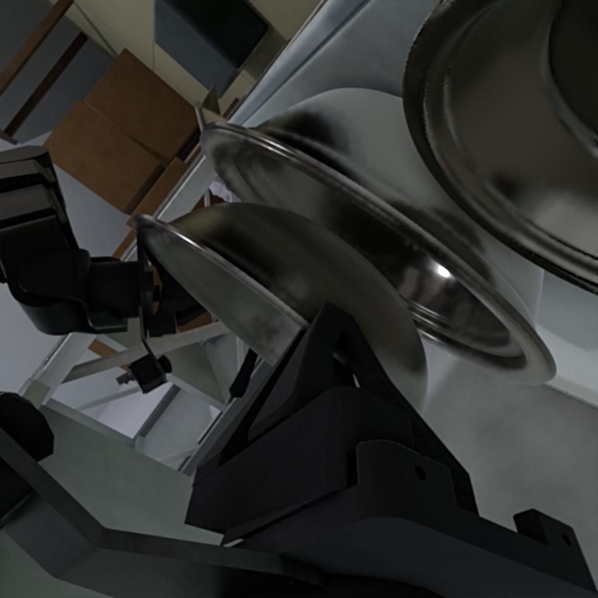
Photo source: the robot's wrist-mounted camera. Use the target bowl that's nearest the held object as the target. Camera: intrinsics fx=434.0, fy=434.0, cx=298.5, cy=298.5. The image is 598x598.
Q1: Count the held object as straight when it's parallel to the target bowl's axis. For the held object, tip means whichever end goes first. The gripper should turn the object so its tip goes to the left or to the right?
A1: So the tip goes to the left.
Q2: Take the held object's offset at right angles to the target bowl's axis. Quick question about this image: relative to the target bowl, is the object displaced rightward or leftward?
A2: It's displaced leftward.
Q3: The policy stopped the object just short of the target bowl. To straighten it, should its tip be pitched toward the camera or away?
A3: Its tip should be pitched toward the camera.
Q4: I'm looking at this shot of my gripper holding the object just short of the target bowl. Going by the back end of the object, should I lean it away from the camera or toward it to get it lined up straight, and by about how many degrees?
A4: Away from the camera, 12°
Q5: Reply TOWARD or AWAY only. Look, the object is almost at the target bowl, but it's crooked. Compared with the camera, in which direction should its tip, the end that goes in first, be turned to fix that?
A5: TOWARD
